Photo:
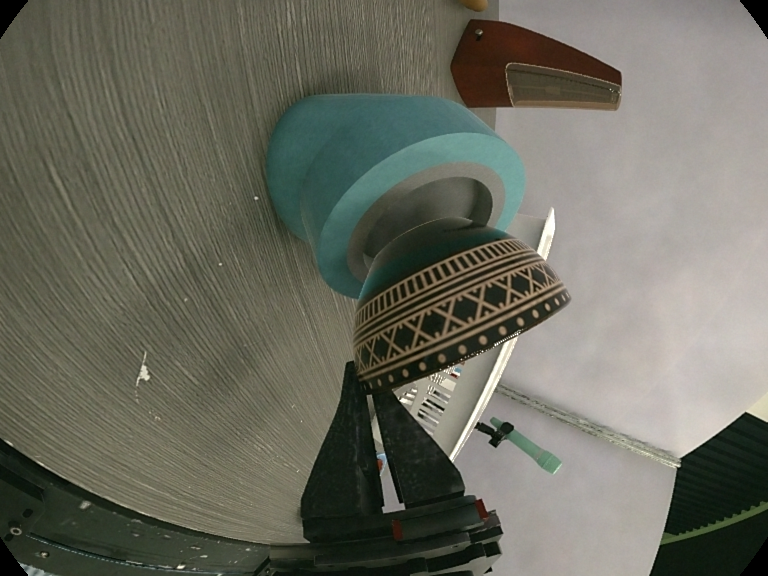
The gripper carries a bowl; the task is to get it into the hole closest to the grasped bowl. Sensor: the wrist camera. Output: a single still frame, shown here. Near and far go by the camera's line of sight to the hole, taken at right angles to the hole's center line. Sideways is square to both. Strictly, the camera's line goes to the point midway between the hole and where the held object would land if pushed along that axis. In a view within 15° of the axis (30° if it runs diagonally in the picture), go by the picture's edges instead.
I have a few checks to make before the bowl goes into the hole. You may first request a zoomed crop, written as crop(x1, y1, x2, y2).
crop(170, 100, 490, 420)
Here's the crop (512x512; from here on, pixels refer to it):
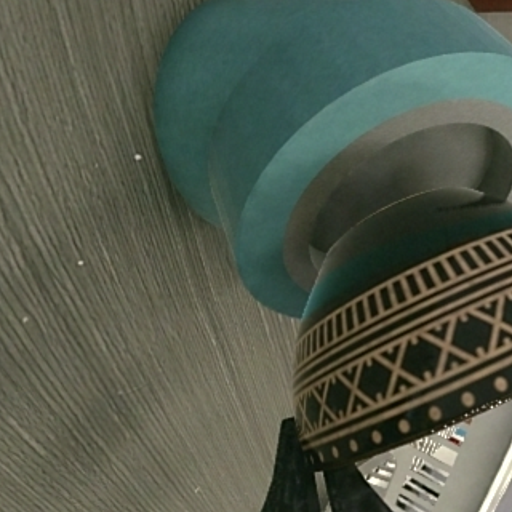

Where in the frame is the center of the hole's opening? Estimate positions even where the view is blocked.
(419, 215)

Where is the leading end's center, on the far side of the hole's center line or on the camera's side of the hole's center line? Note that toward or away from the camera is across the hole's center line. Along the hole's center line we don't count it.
Camera's side

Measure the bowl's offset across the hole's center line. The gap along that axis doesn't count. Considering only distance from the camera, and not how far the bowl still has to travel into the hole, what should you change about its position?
Move it farther from the camera

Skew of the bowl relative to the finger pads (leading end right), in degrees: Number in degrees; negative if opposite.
-11

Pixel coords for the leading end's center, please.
(400, 229)

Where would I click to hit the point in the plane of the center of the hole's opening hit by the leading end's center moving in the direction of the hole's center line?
(390, 211)

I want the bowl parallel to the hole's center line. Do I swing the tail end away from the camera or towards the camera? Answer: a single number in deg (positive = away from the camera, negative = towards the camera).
-14

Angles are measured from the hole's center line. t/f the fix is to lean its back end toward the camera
true

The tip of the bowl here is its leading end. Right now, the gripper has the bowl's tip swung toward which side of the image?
Right

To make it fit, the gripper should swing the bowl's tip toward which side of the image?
Left

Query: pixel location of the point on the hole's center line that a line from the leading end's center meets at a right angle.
(429, 231)

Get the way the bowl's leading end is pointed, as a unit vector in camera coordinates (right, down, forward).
[-0.38, -0.90, 0.23]

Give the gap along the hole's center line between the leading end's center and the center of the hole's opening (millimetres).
8.2 mm
